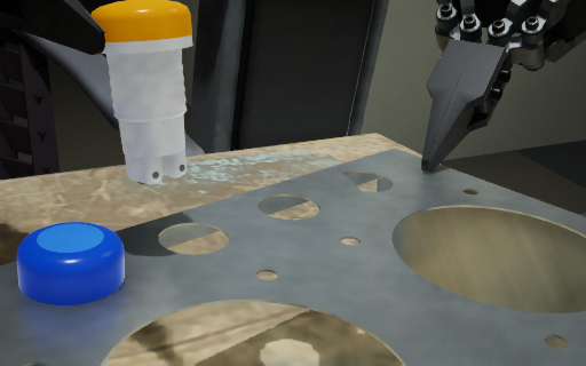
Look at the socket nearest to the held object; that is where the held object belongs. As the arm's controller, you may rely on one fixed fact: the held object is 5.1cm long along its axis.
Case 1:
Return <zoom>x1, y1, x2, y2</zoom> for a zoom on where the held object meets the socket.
<zoom>0, 0, 340, 340</zoom>
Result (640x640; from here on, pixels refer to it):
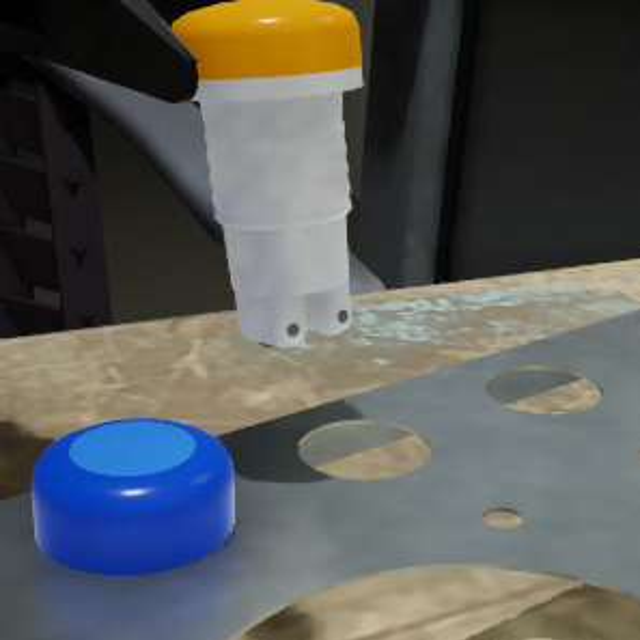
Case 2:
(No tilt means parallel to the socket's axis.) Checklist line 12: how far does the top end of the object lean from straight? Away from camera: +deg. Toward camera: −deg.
7°
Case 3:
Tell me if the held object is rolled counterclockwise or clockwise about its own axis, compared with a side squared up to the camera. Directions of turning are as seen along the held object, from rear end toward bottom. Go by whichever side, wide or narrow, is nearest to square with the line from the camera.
counterclockwise
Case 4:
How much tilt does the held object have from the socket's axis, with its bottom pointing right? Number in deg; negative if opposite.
+6
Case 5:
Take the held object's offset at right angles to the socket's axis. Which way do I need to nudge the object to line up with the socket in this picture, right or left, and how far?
Right, 10.9 mm
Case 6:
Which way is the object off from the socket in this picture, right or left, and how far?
Left, 10.9 mm
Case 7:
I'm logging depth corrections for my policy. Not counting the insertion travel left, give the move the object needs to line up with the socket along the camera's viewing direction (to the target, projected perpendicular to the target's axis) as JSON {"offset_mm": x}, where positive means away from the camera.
{"offset_mm": 2.3}
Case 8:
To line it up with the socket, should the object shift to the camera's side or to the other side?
the other side
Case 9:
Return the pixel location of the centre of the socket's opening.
[365, 448]
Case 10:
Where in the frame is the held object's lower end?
[297, 337]
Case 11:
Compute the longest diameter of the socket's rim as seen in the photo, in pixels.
134
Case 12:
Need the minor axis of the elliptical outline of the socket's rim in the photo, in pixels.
60
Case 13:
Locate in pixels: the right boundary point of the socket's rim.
[431, 448]
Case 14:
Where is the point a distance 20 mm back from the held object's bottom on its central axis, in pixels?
[283, 209]
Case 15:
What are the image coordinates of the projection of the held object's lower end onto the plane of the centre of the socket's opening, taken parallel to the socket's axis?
[296, 454]
